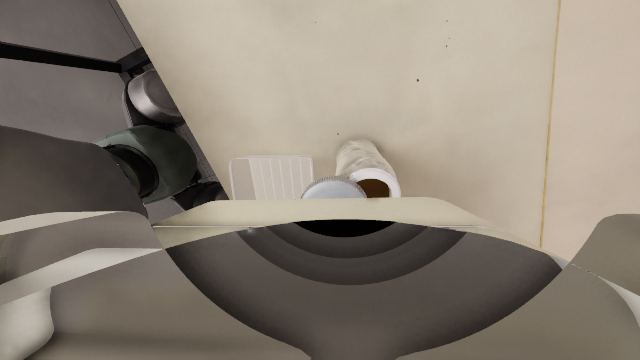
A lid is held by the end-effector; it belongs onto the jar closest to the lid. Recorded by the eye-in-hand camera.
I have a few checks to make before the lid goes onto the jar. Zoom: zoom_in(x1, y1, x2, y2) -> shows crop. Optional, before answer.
zoom_in(240, 80, 450, 290)
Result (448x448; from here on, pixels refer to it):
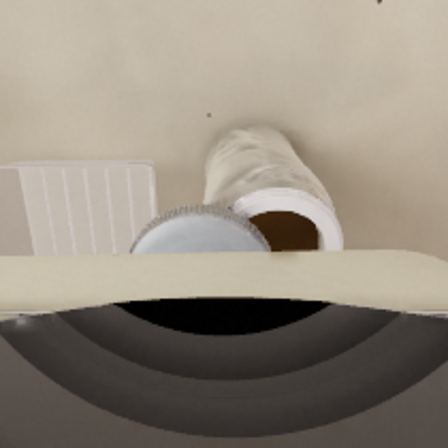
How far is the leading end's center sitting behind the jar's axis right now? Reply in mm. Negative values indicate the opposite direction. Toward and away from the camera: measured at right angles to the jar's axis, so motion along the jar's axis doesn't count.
2.6
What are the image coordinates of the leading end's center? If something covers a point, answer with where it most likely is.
(199, 274)
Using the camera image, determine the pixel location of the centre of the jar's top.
(275, 256)
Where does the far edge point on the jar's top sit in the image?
(279, 310)
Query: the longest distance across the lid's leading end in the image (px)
148 px
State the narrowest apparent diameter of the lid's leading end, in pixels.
134 px
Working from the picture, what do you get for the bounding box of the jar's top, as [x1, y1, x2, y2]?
[211, 195, 342, 310]
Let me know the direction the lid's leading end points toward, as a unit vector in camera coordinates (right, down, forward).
[0.10, -0.29, 0.95]
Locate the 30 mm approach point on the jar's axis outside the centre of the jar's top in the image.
(291, 308)
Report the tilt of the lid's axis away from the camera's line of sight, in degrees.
25.5 deg
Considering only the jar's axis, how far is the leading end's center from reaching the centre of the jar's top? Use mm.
3.5 mm
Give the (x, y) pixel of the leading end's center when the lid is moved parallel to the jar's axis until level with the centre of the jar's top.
(200, 268)
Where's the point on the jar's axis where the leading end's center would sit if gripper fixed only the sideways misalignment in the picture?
(277, 261)
